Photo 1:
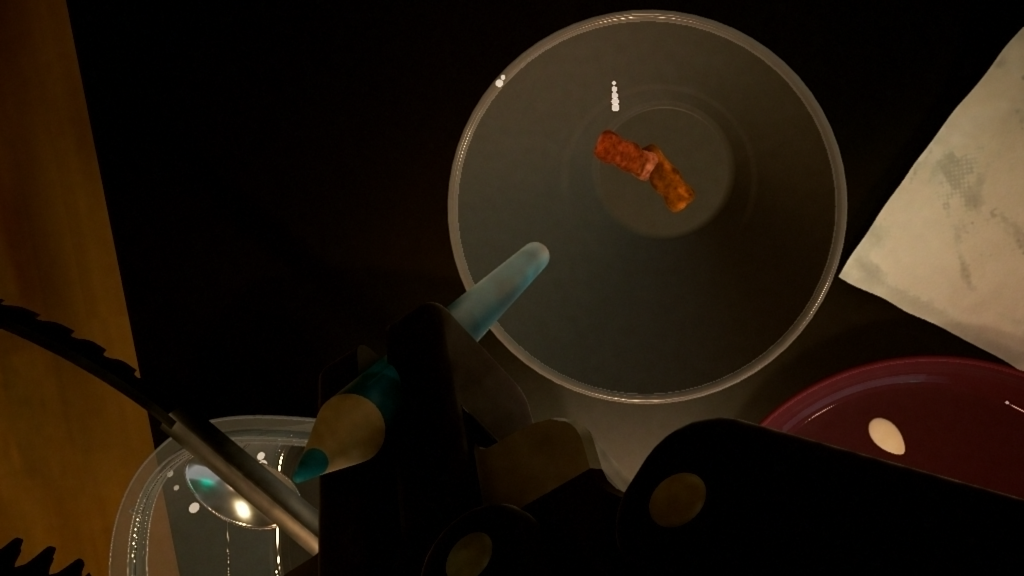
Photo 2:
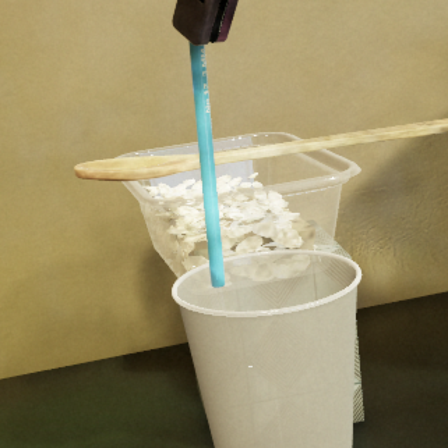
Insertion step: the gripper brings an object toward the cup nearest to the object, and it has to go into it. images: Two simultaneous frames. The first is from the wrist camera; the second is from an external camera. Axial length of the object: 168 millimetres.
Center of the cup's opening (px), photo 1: (640, 213)
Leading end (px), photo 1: (535, 255)
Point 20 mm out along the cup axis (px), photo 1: (635, 223)
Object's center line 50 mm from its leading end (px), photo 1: (505, 284)
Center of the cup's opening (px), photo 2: (266, 278)
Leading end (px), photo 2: (218, 286)
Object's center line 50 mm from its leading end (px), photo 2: (209, 189)
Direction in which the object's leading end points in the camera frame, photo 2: [0.07, 0.96, 0.26]
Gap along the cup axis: 2.9 mm
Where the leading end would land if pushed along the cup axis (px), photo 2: (218, 291)
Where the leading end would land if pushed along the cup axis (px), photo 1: (537, 254)

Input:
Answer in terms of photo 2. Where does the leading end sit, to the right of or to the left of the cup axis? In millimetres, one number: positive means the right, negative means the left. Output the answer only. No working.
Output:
-24.8

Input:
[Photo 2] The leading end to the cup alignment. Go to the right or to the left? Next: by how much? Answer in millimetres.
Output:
Right, 24.8 mm

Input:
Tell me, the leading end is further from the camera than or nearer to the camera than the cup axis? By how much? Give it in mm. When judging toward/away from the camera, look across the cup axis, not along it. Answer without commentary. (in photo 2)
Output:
Nearer, 12.9 mm

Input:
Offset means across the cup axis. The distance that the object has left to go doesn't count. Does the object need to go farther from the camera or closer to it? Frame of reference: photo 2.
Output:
Farther from the camera, by 12.9 mm.

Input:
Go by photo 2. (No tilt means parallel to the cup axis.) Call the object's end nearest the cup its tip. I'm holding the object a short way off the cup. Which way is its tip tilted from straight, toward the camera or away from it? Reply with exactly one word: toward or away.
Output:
toward

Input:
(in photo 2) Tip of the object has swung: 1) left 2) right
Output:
1

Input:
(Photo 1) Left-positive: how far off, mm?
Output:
25.8 mm

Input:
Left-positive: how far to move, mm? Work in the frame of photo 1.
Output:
-25.8 mm

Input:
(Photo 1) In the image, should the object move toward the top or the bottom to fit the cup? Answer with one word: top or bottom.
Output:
top

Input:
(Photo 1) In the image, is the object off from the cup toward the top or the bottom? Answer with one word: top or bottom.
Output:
bottom
